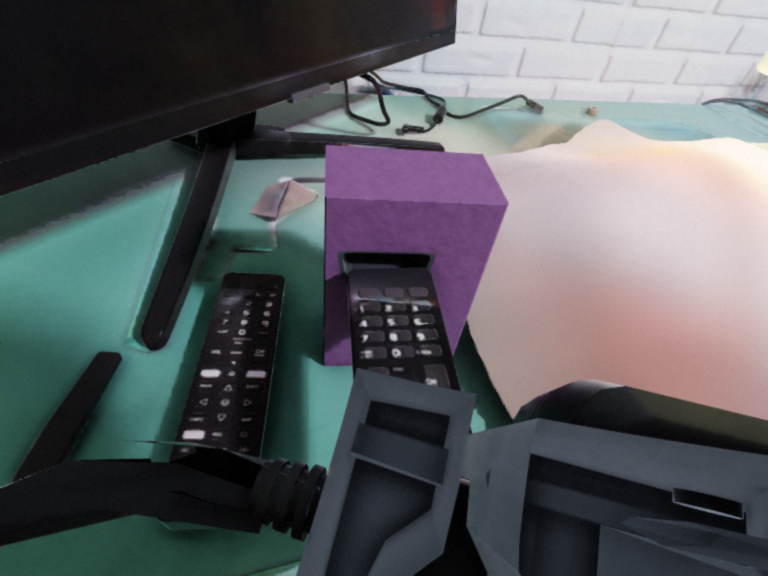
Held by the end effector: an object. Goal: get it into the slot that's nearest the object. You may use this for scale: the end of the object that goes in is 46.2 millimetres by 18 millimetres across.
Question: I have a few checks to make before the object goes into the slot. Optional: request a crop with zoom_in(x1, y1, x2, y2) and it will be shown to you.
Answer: zoom_in(280, 240, 490, 450)
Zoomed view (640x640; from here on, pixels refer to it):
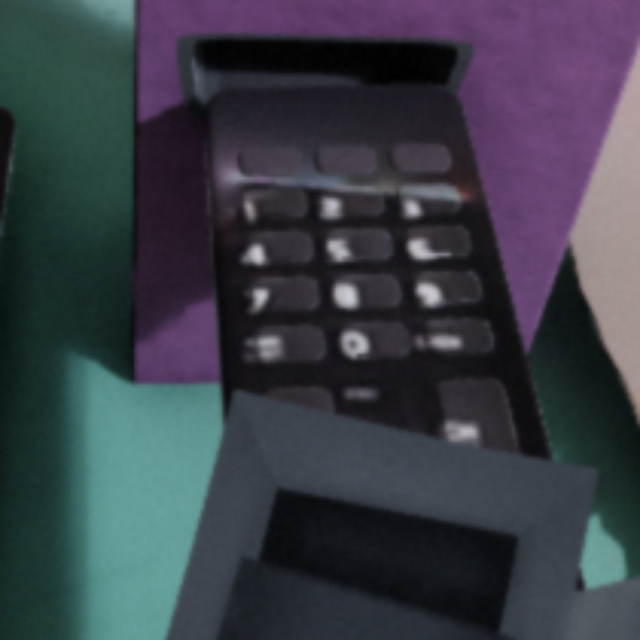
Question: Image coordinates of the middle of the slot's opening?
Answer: (322,81)
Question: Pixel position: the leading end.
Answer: (328,113)
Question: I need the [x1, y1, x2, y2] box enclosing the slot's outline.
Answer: [191, 38, 458, 120]
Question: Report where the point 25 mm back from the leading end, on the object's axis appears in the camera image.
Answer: (345,220)
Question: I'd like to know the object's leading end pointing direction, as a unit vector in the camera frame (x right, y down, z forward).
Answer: [-0.11, -0.74, 0.67]
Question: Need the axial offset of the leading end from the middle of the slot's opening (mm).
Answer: 2
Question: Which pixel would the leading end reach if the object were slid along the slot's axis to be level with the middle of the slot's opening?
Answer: (327,104)
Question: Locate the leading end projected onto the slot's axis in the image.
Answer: (323,90)
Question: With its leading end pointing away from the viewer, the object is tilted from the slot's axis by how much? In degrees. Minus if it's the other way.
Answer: -3
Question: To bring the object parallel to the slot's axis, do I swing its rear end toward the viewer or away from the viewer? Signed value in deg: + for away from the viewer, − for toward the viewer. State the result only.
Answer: -3
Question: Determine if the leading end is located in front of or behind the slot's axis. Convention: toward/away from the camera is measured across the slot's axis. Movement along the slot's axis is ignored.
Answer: Behind
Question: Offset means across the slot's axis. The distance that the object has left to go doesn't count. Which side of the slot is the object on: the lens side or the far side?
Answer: the far side
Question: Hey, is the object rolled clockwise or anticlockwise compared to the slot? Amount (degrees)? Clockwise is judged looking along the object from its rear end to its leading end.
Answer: 2 degrees anticlockwise
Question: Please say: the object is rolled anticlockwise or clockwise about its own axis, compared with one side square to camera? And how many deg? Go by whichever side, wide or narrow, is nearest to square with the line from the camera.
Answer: 11 degrees clockwise
